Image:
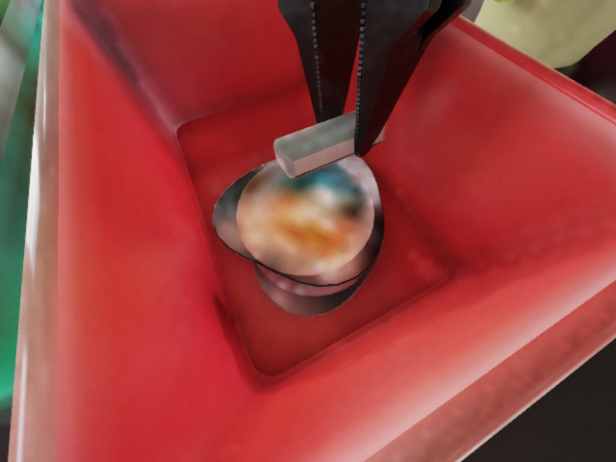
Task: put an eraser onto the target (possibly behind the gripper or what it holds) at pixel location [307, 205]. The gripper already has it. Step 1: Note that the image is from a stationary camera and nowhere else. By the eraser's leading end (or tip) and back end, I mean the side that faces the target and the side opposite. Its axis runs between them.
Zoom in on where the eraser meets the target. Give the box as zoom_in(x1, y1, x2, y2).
zoom_in(230, 90, 480, 340)
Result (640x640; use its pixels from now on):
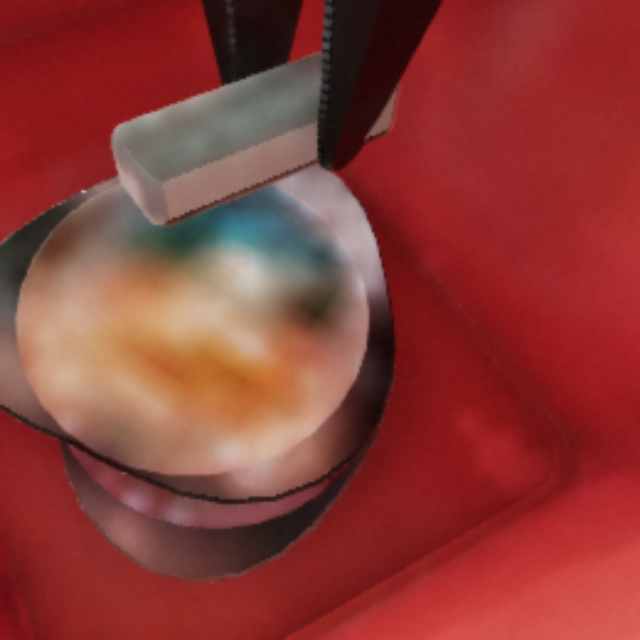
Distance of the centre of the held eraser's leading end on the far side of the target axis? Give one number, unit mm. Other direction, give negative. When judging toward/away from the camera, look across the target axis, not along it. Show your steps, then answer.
Leading end at [258, 163], target at [197, 296]
Gap along the axis ≈ 14.9 mm
Pushed straight on, it lands at [250, 233]
Its miss has a component of 65.1 px away from the camera
Scale that way ≈ 5.4 px/mm
Offset = 65.1 / 5.4 = 12.1 mm
Final answer: 12.1
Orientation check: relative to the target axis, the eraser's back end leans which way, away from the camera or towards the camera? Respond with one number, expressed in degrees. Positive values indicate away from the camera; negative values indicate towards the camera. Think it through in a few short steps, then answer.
Leading end at [258, 163]
10 mm back along its center line: [257, 87]
If it were straight, that would be at [266, 98]
The difference has a component of 12.6 px away from the camera
At about 5.94 px/mm, that's 12.6 / 5.94 = 2.1 mm
Its back end leans asin(2.1 / 10) = 12° that way, so its leading end points towards the camera
Final answer: 12
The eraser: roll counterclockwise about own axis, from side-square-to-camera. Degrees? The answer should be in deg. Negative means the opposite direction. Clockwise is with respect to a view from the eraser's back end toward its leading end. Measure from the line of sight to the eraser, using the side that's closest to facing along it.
31
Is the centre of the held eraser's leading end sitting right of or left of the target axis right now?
Right
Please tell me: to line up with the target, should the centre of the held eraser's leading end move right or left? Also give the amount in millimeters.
7.5 mm left
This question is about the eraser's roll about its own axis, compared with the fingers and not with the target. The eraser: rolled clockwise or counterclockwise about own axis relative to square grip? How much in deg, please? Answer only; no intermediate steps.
18° clockwise
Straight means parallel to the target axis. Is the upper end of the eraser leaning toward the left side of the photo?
Yes
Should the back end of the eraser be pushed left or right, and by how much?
Right, 6°
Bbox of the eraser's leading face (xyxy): [120, 102, 396, 238]
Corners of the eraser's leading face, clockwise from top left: [120, 188], [341, 102], [396, 138], [157, 238]
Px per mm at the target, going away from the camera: 5.7
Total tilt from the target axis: 14°
